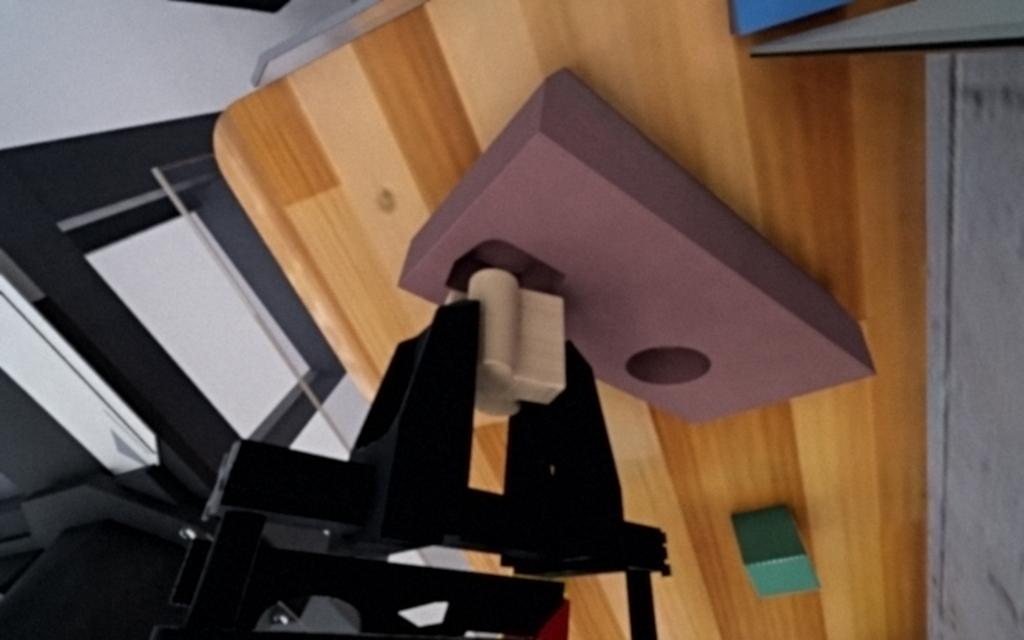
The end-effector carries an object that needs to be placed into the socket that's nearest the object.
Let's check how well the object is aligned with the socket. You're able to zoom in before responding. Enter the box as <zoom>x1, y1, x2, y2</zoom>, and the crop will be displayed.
<zoom>410, 170, 660, 420</zoom>
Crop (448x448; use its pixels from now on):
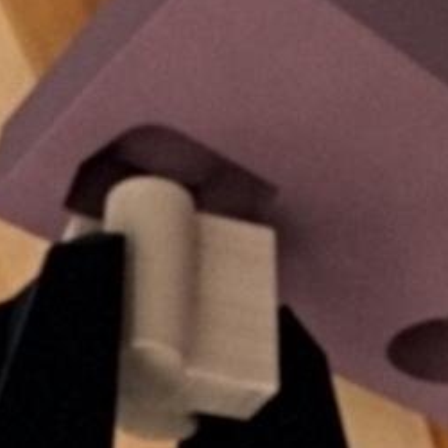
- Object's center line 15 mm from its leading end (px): (155, 329)
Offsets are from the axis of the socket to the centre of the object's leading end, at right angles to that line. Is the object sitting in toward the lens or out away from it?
in
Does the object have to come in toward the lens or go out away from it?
out
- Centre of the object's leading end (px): (160, 242)
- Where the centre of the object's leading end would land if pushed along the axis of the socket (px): (168, 192)
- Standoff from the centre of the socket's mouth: 9.7 mm
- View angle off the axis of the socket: 53°
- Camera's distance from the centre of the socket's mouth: 13.7 cm
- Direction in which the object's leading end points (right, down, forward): [0.04, -0.84, 0.54]
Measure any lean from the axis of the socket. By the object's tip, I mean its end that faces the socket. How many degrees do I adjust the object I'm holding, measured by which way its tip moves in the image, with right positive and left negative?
4°
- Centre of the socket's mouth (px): (166, 198)
